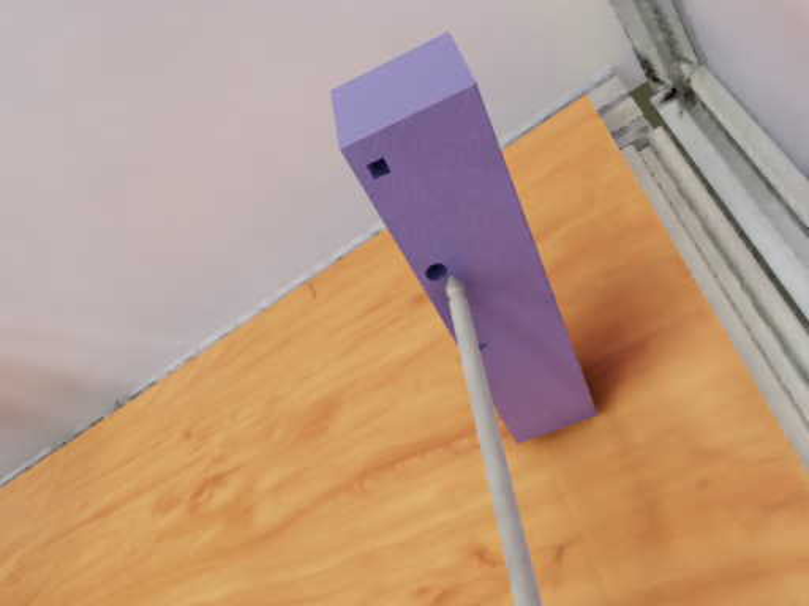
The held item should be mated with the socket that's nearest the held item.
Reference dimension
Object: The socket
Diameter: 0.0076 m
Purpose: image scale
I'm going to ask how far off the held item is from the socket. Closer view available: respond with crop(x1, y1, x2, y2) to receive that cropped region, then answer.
crop(390, 240, 550, 400)
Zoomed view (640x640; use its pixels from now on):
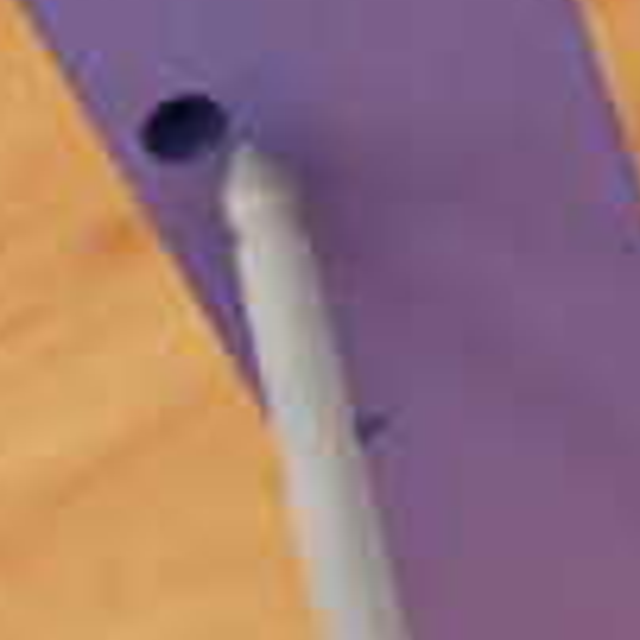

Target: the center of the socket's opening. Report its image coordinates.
(185, 129)

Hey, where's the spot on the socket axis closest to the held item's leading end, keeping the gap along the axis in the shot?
(185, 130)

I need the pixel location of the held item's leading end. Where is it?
(249, 151)

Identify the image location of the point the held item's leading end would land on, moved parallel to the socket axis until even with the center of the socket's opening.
(249, 149)

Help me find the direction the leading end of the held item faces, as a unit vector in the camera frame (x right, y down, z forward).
[-0.11, -0.72, 0.68]

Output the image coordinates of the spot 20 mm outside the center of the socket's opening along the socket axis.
(233, 297)

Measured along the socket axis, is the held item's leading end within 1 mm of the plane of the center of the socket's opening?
Yes

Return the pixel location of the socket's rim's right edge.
(228, 116)

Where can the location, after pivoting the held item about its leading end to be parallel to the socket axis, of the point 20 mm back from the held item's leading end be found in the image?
(301, 318)

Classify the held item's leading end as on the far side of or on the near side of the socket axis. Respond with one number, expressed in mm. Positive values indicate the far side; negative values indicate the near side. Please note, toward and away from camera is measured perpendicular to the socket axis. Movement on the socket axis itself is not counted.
4.4

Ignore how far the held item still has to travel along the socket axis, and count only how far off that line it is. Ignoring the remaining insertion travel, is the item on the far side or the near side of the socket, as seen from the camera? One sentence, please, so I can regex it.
It is on the far side.

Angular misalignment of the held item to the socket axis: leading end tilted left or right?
Right

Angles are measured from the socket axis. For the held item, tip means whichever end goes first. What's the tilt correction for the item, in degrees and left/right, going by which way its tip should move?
3° left
